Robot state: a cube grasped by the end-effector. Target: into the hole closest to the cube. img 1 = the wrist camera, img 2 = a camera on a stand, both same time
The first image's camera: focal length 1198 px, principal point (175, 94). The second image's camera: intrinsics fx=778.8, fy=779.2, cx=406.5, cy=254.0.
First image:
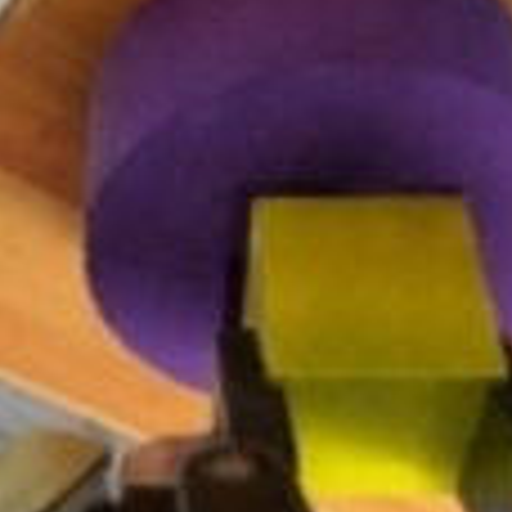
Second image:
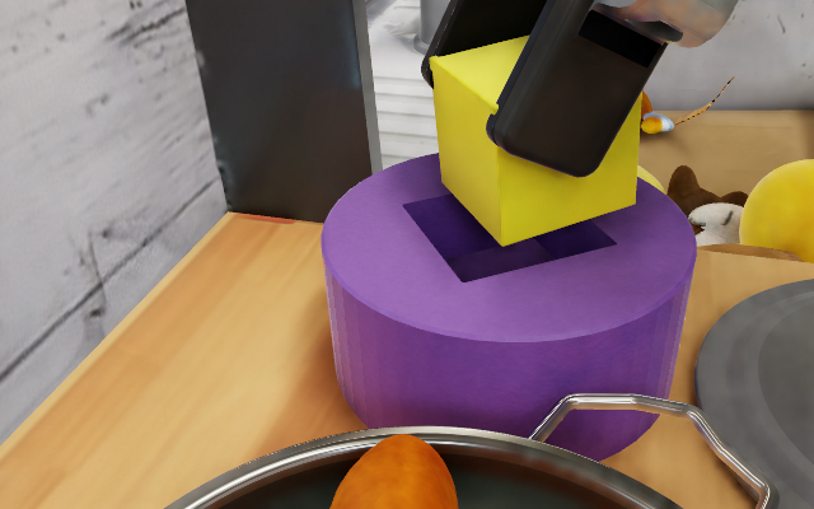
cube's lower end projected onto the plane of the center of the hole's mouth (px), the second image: (532, 217)
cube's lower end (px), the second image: (534, 192)
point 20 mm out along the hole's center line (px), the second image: (506, 135)
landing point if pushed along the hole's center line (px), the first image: (342, 233)
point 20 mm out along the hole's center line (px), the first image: (351, 370)
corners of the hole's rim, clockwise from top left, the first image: (233, 182), (462, 184), (425, 335), (221, 334)
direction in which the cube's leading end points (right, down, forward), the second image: [0.12, 0.81, 0.57]
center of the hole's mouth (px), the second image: (504, 223)
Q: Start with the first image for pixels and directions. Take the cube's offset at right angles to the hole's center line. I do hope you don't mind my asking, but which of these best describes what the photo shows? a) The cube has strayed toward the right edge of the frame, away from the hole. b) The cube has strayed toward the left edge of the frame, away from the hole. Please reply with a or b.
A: a
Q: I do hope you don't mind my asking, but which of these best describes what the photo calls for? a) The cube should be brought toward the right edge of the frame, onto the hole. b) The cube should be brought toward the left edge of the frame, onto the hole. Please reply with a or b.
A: b
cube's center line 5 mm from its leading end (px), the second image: (533, 171)
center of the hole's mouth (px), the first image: (335, 263)
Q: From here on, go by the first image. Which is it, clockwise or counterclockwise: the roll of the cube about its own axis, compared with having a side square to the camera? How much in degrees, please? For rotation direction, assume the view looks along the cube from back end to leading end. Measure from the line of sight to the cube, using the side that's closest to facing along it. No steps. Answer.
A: 12° clockwise
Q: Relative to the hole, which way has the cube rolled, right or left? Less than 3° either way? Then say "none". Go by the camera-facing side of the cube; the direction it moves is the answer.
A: none
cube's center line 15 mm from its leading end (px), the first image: (360, 351)
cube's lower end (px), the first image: (347, 263)
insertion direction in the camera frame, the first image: [-0.01, -0.64, 0.77]
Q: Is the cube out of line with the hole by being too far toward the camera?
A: Yes
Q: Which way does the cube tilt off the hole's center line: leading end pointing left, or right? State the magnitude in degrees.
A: 1° right
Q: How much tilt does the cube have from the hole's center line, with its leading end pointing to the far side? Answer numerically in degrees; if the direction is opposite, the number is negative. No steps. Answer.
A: -5
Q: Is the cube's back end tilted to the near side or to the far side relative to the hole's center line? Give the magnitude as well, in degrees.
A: 5° to the far side
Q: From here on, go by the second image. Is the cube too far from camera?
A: Yes
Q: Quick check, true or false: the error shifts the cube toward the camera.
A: False
